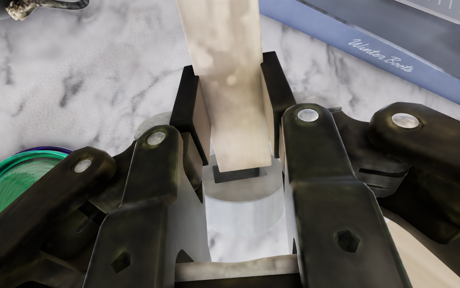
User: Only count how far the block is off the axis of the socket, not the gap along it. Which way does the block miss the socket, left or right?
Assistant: right

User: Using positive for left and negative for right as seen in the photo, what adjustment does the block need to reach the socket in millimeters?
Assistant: +3.4 mm

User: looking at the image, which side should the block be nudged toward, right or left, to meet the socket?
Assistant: left

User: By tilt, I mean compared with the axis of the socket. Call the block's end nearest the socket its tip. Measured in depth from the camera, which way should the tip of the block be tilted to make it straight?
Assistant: Toward the camera

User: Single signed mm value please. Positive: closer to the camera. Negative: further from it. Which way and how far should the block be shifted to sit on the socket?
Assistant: -1.5

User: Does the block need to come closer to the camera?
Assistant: No.

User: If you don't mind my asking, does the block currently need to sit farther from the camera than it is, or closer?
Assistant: farther

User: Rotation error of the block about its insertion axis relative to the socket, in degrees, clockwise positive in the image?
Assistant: +10

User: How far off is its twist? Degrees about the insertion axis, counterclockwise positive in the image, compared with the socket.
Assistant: -10

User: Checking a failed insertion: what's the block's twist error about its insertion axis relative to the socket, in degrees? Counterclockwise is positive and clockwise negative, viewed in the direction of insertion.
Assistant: -10°

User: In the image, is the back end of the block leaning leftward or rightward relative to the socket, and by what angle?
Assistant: Leftward, 5°

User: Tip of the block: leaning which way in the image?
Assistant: Right

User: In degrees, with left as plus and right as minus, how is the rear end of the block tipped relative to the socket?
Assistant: +5°
